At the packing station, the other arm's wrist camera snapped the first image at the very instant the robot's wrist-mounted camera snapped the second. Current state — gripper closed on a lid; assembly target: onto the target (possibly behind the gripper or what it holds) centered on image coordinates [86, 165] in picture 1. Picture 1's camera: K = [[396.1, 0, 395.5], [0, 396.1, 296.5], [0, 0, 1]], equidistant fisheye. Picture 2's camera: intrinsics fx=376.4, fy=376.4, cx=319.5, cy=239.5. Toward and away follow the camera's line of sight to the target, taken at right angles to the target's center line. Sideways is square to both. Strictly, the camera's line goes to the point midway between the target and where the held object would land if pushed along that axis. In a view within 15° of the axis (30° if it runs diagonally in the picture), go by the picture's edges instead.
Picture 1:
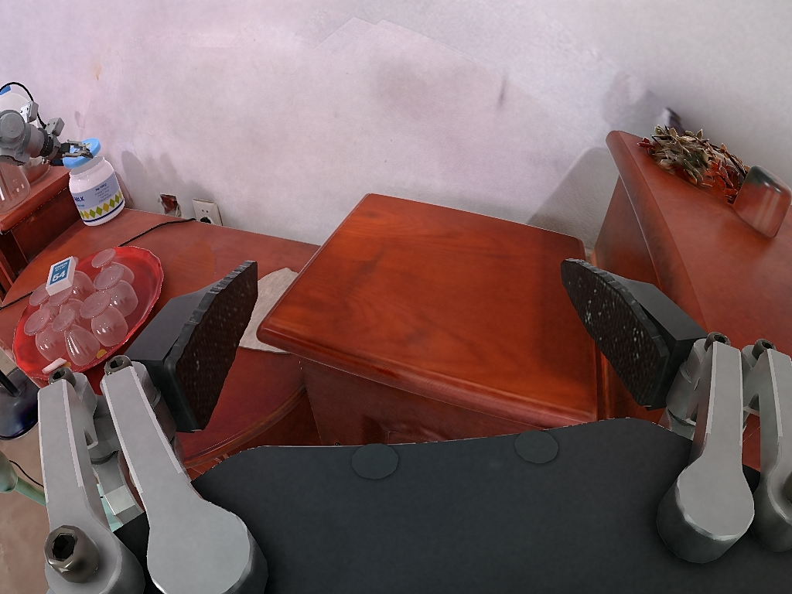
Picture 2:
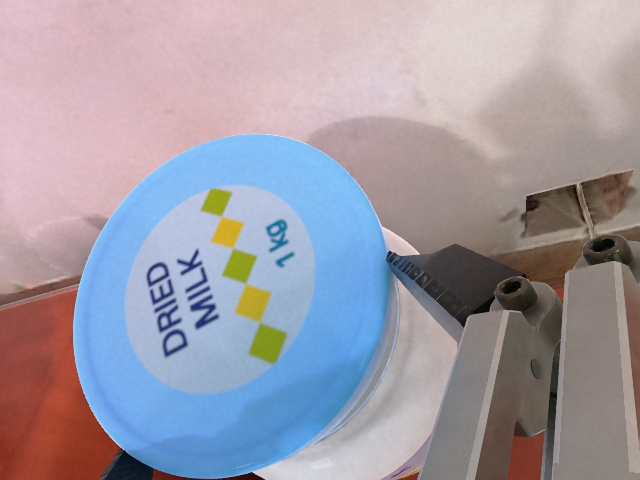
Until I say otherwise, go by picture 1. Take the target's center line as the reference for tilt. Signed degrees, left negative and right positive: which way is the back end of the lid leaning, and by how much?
-5°
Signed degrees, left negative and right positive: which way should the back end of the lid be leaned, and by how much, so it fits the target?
+5°
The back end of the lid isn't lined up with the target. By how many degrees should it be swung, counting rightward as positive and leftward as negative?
+5°
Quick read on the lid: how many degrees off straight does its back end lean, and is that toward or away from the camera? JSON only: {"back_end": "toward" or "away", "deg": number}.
{"back_end": "toward", "deg": 10}
